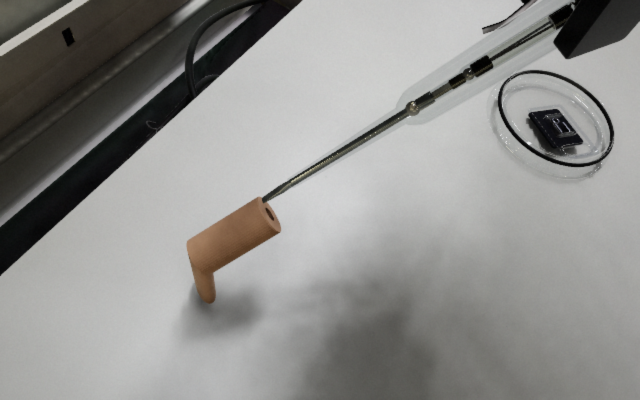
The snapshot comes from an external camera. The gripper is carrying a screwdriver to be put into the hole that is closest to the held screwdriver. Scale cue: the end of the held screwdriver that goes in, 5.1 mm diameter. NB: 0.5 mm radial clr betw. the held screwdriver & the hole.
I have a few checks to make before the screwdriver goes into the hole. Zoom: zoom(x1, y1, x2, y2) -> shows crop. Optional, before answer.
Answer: zoom(220, 120, 340, 240)
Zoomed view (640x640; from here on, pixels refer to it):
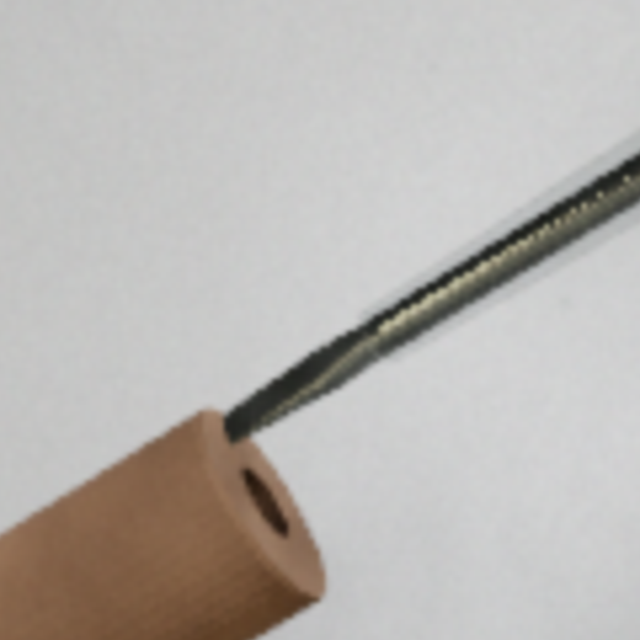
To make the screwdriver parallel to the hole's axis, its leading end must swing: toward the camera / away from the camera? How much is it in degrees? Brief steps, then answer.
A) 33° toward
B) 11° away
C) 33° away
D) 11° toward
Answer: If it were straight, the screwdriver would be seen about 76° from end-on
It's seen about 65° from end-on
Its back end leans 76 - 65 = 11° toward the camera, so its leading end points away from the camera
=> D
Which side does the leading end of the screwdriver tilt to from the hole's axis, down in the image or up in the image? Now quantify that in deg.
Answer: 0°
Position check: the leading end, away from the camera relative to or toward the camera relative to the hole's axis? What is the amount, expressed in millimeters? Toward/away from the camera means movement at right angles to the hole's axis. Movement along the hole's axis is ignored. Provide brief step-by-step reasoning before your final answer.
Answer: Leading end at (226, 430), hole at (265, 502)
Gap along the axis ≈ 1.5 mm
Pushed straight in, it lands at (208, 441)
Its miss has a component of 16.4 px toward the camera
Scale that way ≈ 3.43 px/mm
Offset = 16.4 / 3.43 = 4.8 mm
=> Toward, 4.8 mm
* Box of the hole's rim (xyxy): [242, 467, 288, 537]
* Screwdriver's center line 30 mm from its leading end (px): (568, 220)
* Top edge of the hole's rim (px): (243, 467)
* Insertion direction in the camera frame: [-0.85, 0.51, 0.14]
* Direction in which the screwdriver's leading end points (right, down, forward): [-0.82, 0.48, 0.32]
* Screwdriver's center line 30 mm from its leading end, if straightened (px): (580, 213)
